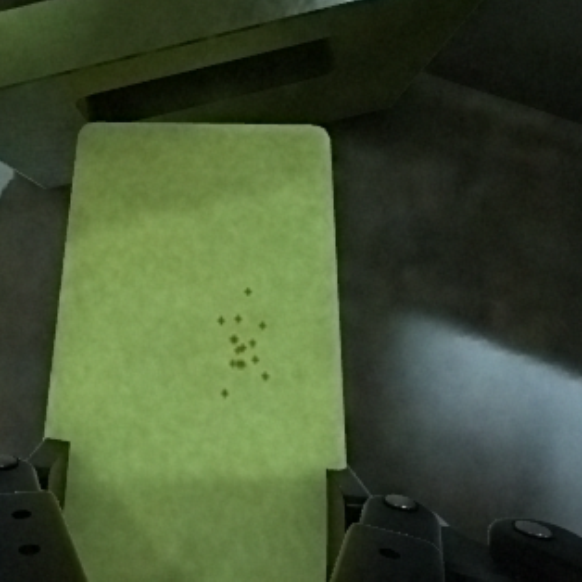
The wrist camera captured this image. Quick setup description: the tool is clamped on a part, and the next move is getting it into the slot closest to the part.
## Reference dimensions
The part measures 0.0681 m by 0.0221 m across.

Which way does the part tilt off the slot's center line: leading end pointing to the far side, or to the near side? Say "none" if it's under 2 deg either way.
far side
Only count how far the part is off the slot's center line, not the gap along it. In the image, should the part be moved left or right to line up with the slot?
Right
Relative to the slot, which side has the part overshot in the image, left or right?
Left
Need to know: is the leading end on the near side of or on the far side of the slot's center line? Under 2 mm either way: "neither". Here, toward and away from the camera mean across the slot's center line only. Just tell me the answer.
far side
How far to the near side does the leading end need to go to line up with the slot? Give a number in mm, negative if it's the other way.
+11.2
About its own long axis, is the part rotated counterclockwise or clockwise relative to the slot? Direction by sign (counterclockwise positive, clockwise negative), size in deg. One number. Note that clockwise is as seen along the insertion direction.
0
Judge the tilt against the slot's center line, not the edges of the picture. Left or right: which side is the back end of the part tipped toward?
Left
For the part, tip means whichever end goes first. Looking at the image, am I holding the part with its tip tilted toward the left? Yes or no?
No
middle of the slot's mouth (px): [212, 85]
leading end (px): [202, 132]
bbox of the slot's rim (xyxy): [70, 30, 355, 130]
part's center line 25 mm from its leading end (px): [199, 219]
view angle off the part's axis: 71 deg
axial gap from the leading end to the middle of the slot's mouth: 8.5 mm
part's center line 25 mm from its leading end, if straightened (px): [223, 217]
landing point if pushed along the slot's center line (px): [195, 104]
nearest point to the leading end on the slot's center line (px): [220, 114]
